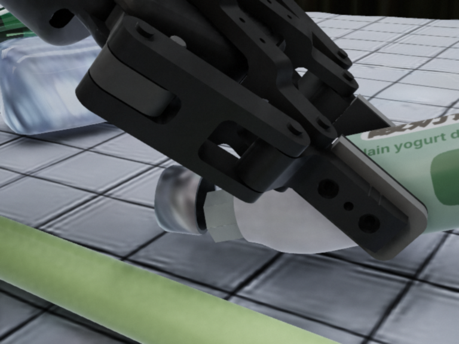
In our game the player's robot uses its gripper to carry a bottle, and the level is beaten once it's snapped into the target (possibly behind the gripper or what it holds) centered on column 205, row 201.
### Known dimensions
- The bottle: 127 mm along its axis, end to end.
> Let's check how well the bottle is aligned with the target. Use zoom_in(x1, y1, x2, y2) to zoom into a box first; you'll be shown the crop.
zoom_in(160, 140, 310, 290)
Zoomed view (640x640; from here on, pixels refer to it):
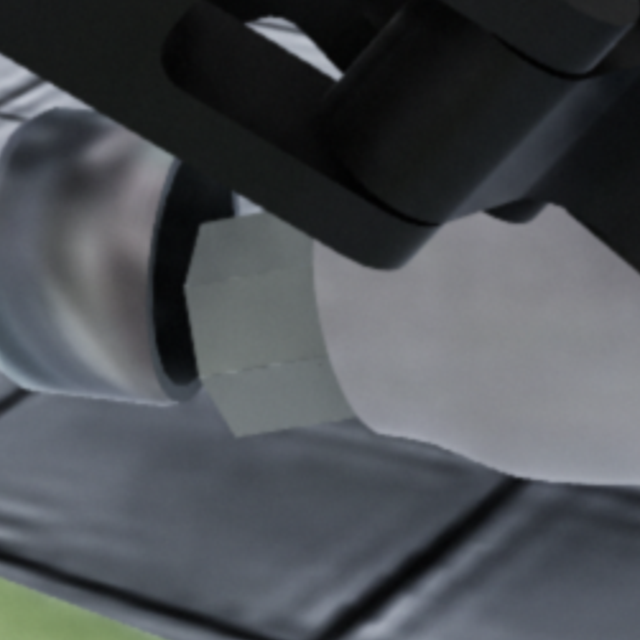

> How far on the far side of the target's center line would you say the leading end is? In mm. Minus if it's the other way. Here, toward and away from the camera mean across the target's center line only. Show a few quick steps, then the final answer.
Leading end at [234, 328], target at [193, 263]
Gap along the axis ≈ 3.8 mm
Pushed straight in, it lands at [193, 324]
Its miss has a component of 7.0 px further from the camera
Scale that way ≈ 3.47 px/mm
Offset = 7.0 / 3.47 = 2.0 mm
Answer: +2.0

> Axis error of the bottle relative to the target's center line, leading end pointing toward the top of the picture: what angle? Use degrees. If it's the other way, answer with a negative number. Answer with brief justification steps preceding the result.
Leading end at [234, 328]
30 mm back along its center line: [560, 269]
If it were straight, that would be at [573, 365]
The difference has a component of 93.7 px toward the top of the picture
At about 11.89 px/mm, that's 93.7 / 11.89 = 7.9 mm
Its tail end leans asin(7.9 / 30) = 15° that way, so its leading end points toward the bottom of the picture
Answer: -15

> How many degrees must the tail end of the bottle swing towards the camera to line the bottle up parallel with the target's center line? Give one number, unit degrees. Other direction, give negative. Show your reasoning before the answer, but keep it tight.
If it were straight, the bottle would be seen about 73° from end-on
It's seen about 67° from end-on
Its tail end leans 73 - 67 = 6° nearer to the camera, so its leading end points further from the camera
Answer: -6
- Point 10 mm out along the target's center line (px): [303, 274]
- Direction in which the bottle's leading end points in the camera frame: [-0.91, 0.19, 0.36]
